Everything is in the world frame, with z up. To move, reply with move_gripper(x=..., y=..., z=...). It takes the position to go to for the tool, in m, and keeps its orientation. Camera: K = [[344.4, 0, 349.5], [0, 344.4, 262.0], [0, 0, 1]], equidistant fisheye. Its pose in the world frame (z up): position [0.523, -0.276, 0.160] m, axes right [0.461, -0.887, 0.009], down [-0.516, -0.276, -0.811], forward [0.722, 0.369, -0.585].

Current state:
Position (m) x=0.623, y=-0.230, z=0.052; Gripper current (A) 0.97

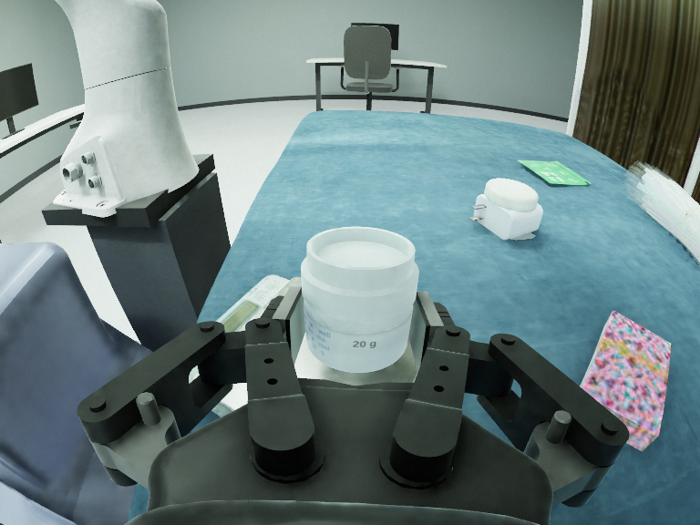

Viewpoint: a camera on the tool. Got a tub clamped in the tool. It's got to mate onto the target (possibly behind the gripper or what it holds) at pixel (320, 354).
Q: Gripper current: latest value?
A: 0.97 A

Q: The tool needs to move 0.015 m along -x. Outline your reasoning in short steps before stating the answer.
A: Now at x=0.623, y=-0.230, z=0.052
Move by x=-0.015, y=0.000, z=0.000
x: 0.623 - 0.015 = 0.608
y: -0.230 + 0.000 = -0.230
z: 0.052 + 0.000 = 0.052
Answer: move_gripper(x=0.608, y=-0.230, z=0.052)

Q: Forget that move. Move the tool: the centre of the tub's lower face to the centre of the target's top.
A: move_gripper(x=0.619, y=-0.211, z=0.035)
